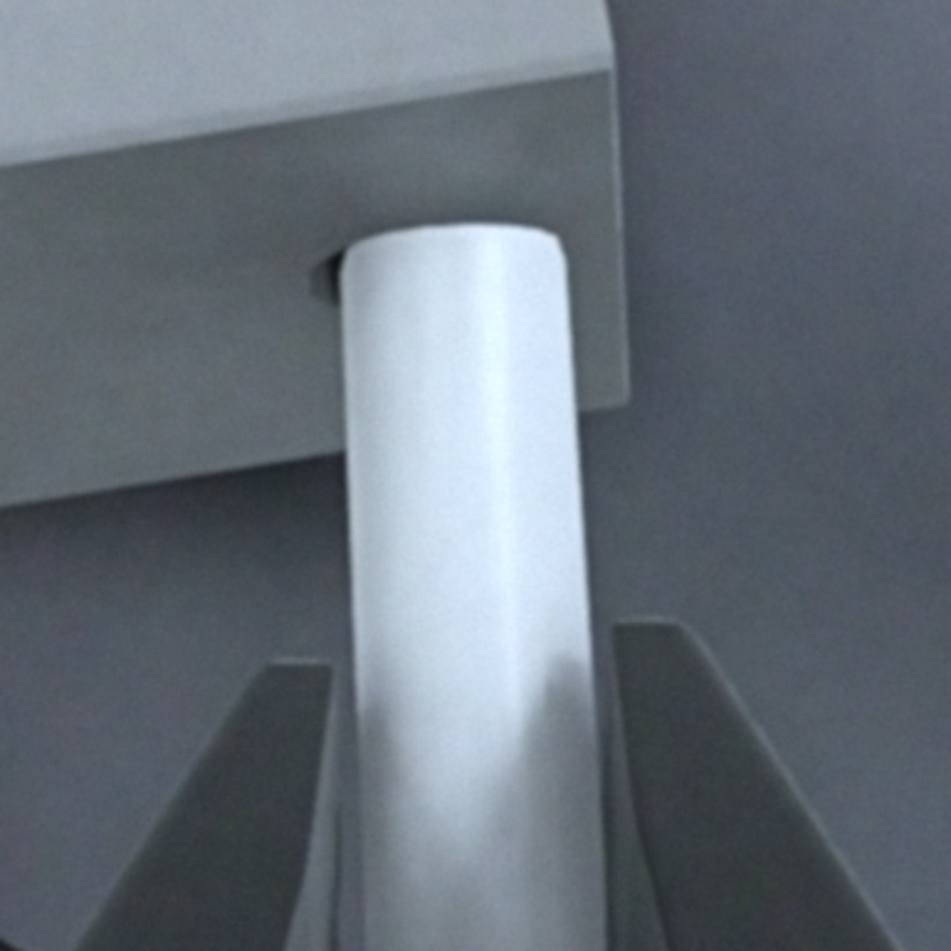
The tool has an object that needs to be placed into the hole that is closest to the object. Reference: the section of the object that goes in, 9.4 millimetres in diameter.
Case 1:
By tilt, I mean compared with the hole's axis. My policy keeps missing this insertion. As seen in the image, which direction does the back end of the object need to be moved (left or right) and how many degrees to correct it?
Right, 6 degrees
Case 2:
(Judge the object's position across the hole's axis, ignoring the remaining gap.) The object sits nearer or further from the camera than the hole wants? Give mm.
Nearer, 9 mm.
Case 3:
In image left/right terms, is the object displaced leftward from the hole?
No
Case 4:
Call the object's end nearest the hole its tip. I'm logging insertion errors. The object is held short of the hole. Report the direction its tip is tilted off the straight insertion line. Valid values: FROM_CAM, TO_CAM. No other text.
TO_CAM
